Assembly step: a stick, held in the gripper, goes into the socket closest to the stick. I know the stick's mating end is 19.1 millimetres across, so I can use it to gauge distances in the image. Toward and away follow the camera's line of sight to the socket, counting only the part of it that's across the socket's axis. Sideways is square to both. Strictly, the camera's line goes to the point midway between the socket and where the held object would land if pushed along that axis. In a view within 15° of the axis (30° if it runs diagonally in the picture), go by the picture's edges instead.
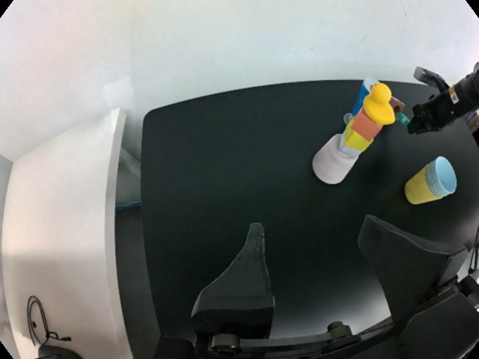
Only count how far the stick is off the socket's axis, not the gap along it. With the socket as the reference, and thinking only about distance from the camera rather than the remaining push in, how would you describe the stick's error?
Further from the camera than the target
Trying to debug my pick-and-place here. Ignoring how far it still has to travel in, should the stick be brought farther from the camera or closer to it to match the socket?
Closer
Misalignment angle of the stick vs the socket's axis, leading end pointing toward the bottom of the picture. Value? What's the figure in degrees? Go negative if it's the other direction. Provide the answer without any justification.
-2.0
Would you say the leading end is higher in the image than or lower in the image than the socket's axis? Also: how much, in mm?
Can't tell exactly from this view: probably between 4.0 mm lower and 16.0 mm lower. A closer look or another angle would help.
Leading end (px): (398, 114)
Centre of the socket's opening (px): (397, 109)
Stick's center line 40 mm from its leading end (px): (407, 123)
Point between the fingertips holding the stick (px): (412, 129)
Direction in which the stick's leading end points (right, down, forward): [0.02, -0.72, 0.69]
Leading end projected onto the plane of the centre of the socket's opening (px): (397, 113)
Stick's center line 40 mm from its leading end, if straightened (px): (407, 122)
